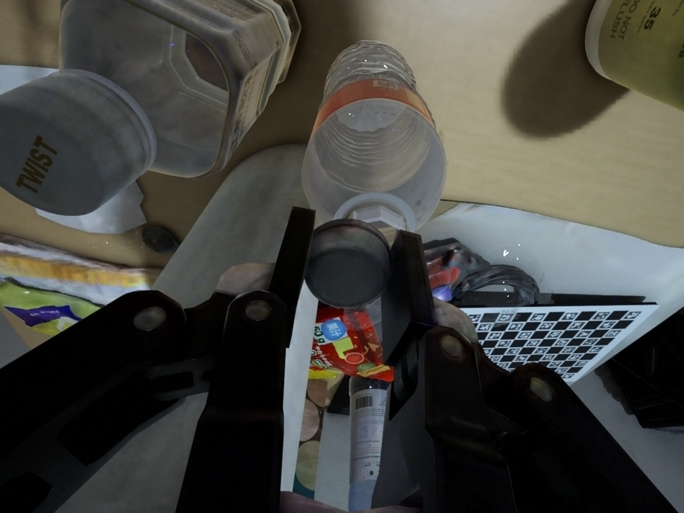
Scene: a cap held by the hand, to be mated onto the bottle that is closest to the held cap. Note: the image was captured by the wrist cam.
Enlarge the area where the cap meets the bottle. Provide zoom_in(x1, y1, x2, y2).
zoom_in(250, 160, 450, 360)
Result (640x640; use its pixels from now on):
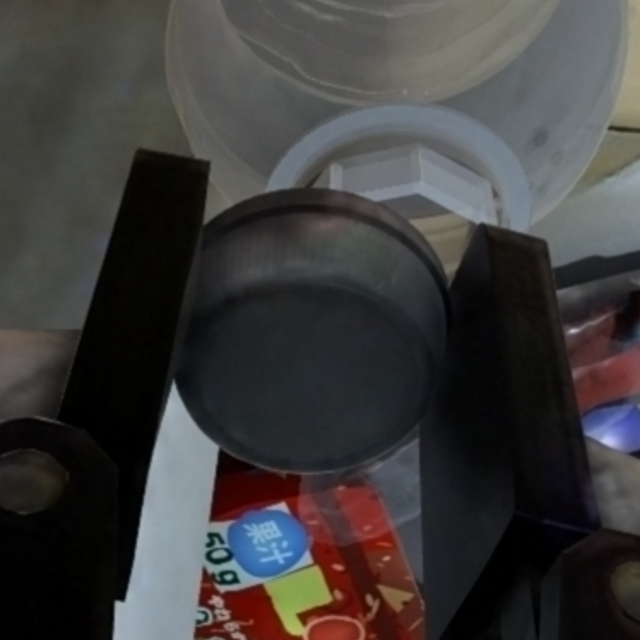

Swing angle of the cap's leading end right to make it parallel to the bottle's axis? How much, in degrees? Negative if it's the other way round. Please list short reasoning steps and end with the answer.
Leading end at (309, 311)
10 mm back along its center line: (306, 373)
If it were straight, that would be at (305, 379)
The difference has a component of 1.5 px right
At about 10.27 px/mm, that's 1.5 / 10.27 = 0.1 mm
Its back end leans asin(0.1 / 10) = 1° that way, so its leading end points left
So: 1

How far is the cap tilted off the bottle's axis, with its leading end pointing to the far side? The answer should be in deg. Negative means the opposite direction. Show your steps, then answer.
Leading end at (309, 311)
10 mm back along its center line: (306, 373)
If it were straight, that would be at (305, 379)
The difference has a component of 5.9 px to the near side
At about 7.22 px/mm, that's 5.9 / 7.22 = 0.8 mm
Its back end leans asin(0.8 / 10) = 5° that way, so its leading end points to the far side
So: 5
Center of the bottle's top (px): (397, 274)
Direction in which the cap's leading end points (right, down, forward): [0.03, -0.60, 0.80]
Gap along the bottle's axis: 6.5 mm
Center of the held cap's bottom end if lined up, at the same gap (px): (398, 314)
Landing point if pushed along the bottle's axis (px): (311, 272)
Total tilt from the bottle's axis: 5 degrees
